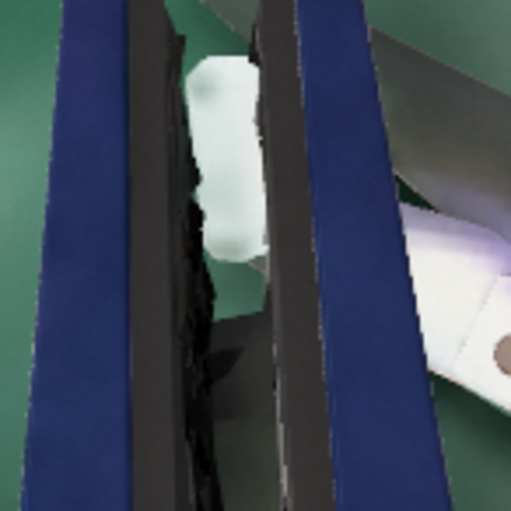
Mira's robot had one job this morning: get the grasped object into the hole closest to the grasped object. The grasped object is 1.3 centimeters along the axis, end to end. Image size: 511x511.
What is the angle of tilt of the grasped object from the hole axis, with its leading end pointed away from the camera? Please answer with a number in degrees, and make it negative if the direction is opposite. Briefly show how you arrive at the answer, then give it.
If it were straight, the grasped object would be seen about 48° from end-on
It's seen about 61° from end-on
Its rear end leans 61 - 48 = 13° away from the camera, so its leading end points toward the camera
Answer: -13
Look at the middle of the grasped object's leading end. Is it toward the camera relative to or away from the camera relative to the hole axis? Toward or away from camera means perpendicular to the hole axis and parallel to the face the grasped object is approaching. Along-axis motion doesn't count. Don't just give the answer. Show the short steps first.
Leading end at [246, 254], hole at [199, 375]
Gap along the axis ≈ 6.8 mm
Pushed straight in, it lands at [265, 334]
Its miss has a component of 21.7 px away from the camera
Scale that way ≈ 11.42 px/mm
Offset = 21.7 / 11.42 = 1.9 mm
Answer: away
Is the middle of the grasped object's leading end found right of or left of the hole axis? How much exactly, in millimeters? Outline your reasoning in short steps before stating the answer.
Leading end at [246, 254], hole at [199, 375]
Gap along the axis ≈ 6.8 mm
Pushed straight in, it lands at [265, 334]
Its miss has a component of 74.2 px right
Scale that way ≈ 15.99 px/mm
Offset = 74.2 / 15.99 = 4.6 mm
Answer: right, 4.6 mm
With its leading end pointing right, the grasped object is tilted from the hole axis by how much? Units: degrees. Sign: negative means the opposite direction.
-7
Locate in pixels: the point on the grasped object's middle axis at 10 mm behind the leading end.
[231, 107]
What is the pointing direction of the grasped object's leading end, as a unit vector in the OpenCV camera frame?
[0.09, 0.96, 0.27]
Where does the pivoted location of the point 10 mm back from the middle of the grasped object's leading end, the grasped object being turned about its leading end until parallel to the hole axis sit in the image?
[215, 130]
